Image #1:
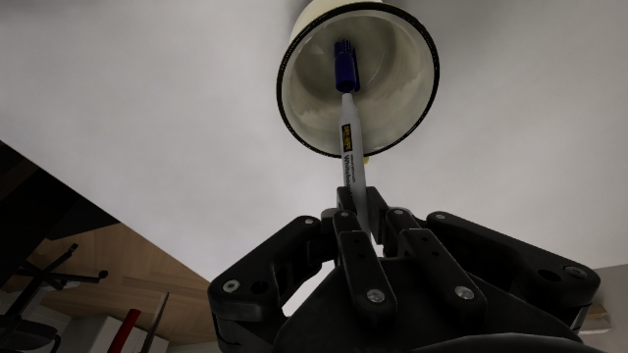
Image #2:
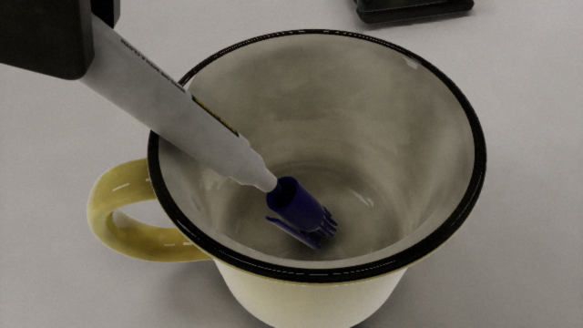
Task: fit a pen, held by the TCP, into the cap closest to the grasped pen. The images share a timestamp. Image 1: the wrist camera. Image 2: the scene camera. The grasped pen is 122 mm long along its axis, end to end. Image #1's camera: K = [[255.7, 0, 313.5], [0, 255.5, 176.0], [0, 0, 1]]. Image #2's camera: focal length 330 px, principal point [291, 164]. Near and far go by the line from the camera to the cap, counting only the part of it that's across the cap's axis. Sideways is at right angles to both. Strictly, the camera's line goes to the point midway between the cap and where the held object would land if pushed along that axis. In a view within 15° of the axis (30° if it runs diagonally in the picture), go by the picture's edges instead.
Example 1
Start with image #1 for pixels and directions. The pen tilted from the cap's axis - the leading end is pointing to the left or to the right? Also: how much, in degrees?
0°

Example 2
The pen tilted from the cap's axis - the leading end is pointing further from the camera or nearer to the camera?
Nearer

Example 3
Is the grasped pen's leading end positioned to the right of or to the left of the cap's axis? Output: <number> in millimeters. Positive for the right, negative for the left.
0.1

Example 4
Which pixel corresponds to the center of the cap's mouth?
[346, 86]

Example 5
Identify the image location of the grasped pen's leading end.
[346, 87]

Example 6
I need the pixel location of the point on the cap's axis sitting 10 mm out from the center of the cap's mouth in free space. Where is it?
[347, 97]

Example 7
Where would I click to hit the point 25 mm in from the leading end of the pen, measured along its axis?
[348, 116]

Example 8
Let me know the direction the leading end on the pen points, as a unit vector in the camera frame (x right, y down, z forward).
[-0.05, -0.96, 0.26]

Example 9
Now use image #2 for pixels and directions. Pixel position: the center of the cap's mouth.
[281, 193]

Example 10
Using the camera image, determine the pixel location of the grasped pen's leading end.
[280, 192]

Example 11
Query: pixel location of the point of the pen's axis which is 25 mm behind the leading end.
[239, 161]

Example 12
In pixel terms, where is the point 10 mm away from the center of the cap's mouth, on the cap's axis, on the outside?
[267, 181]

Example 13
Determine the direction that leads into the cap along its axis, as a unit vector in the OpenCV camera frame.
[0.51, 0.50, 0.70]

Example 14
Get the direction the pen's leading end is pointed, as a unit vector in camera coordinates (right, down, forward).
[0.55, 0.48, 0.69]

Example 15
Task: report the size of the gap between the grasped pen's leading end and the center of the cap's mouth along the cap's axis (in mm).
0.8

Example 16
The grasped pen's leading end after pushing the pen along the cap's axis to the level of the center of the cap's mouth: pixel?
[281, 193]

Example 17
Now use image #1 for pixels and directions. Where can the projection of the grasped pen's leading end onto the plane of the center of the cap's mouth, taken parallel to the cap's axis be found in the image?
[346, 86]

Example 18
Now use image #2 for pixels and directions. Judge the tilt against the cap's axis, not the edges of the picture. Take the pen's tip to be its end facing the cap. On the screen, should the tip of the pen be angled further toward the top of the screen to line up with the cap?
No

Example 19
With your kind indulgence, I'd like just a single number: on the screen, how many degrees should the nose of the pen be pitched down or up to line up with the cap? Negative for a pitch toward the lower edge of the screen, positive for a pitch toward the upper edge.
-2°

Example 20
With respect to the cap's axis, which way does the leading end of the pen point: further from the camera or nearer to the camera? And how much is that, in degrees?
1° nearer
